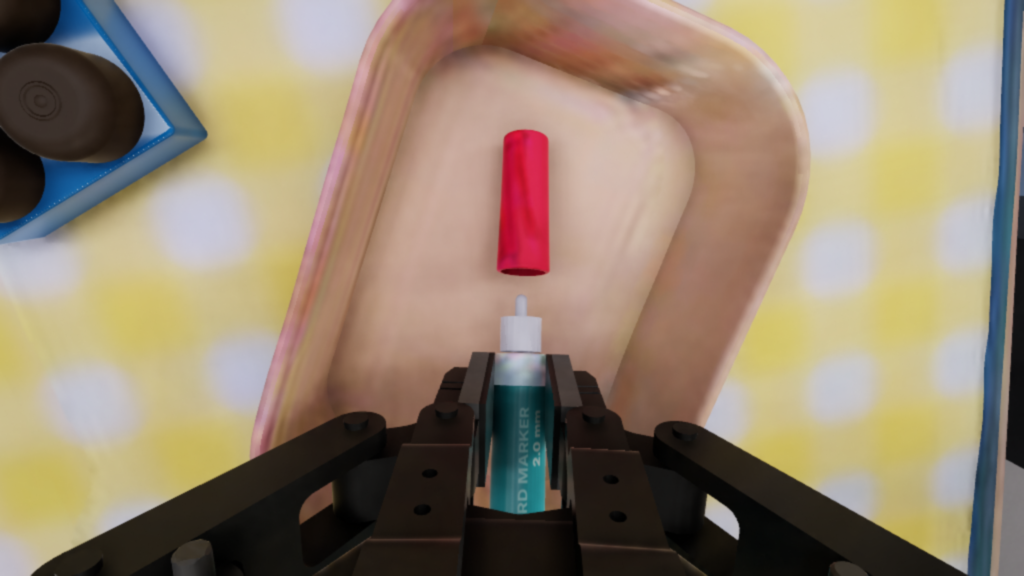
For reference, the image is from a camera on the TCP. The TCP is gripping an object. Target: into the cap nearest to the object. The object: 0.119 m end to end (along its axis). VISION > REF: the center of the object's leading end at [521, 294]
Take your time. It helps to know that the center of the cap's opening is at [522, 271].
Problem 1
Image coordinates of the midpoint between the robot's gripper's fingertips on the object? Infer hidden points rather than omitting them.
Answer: [519, 393]

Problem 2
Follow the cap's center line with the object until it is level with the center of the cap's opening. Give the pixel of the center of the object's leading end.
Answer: [522, 272]

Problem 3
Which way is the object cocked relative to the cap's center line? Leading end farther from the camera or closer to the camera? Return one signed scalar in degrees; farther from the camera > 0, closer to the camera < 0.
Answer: 1

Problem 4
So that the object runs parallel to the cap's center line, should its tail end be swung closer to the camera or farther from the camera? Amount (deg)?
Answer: 1 degree farther
